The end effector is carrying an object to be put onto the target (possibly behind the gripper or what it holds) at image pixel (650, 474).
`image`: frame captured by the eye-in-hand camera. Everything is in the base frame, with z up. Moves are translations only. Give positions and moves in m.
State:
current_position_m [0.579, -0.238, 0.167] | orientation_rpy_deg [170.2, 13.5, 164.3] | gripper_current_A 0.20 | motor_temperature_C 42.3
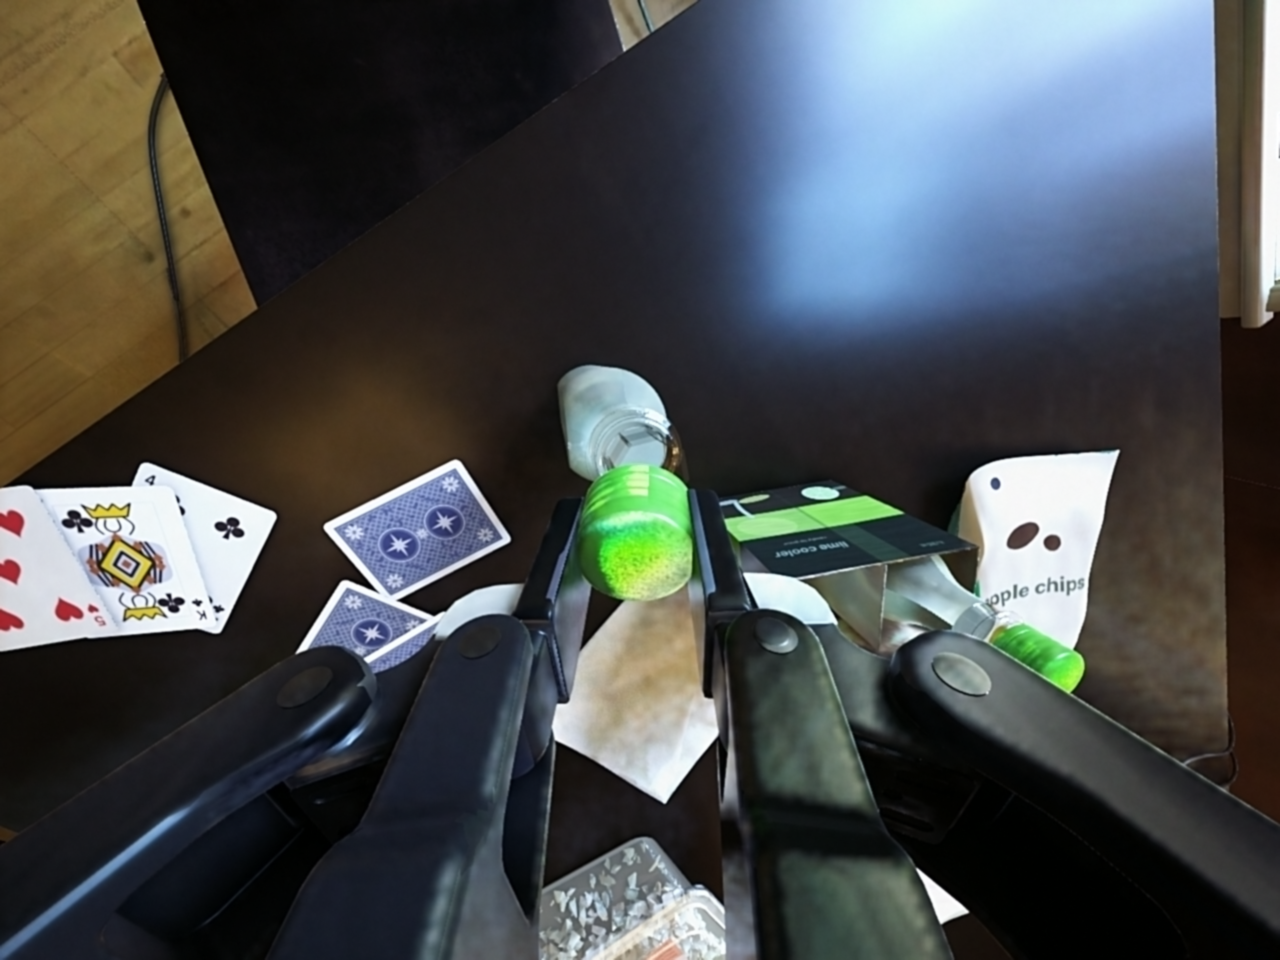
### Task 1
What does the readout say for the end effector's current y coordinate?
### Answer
-0.238 m

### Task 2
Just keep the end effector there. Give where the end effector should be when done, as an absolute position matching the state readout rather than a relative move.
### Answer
[0.579, -0.238, 0.167]
